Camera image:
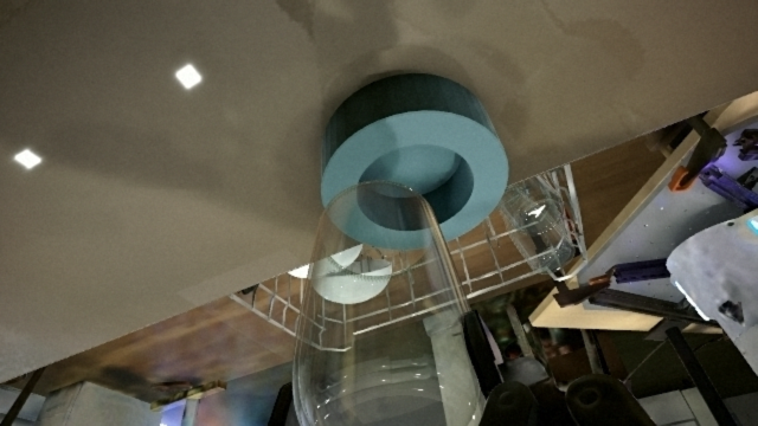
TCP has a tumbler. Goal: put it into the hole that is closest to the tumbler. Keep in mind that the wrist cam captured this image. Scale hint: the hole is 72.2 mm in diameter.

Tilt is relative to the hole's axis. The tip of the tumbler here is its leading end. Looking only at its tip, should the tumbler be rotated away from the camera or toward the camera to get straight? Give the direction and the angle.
Toward the camera, 15°
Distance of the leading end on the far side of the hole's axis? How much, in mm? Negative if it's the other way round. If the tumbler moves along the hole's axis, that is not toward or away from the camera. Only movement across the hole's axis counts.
-4.7
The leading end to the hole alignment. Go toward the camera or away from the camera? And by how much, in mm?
away, 4.7 mm
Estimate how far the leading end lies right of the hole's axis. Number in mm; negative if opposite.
-25.1
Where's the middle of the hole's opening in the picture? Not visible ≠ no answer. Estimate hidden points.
(415, 192)
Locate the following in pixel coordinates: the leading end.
(377, 232)
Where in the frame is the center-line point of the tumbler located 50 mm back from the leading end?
(383, 294)
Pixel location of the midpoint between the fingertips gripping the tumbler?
(390, 354)
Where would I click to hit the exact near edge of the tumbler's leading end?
(367, 180)
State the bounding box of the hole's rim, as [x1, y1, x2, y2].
[356, 144, 473, 230]
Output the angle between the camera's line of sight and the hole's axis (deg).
45°
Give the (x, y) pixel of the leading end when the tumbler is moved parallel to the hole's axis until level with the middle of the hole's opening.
(373, 192)
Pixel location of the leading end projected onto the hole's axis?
(423, 230)
